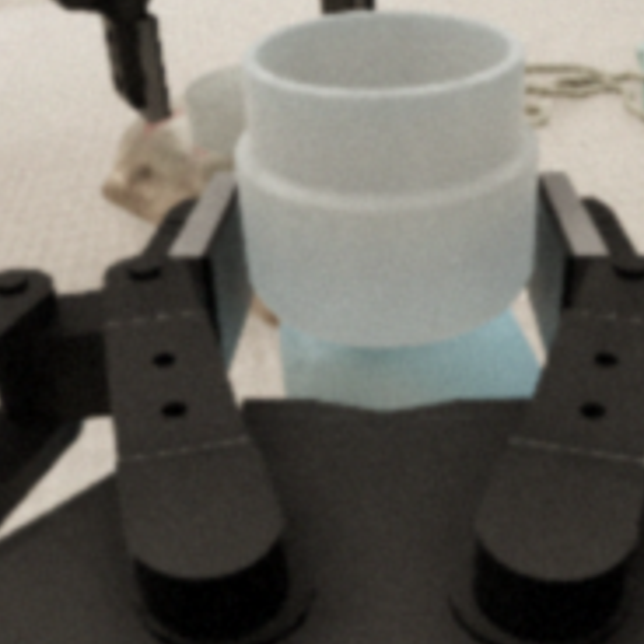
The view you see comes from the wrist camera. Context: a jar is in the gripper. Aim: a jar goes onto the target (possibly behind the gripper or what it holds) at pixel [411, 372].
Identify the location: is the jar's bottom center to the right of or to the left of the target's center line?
Left
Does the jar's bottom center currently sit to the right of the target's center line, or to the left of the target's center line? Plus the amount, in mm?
2.7 mm left
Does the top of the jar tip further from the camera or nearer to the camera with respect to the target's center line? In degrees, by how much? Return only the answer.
0.7 degrees further
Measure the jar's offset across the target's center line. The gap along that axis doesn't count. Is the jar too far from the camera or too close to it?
Too close to the camera, by 3.2 mm.
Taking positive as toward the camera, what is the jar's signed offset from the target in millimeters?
+3.2 mm
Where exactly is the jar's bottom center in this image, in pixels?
(391, 265)
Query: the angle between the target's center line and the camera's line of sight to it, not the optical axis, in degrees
50.0
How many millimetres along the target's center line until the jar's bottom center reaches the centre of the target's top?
27.8 mm
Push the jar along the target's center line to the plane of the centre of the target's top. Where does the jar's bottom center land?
(398, 383)
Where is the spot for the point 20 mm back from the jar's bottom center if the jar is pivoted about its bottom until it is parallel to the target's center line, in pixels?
(384, 165)
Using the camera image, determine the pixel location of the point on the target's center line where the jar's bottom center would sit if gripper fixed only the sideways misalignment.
(405, 255)
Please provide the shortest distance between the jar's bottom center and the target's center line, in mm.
4.2
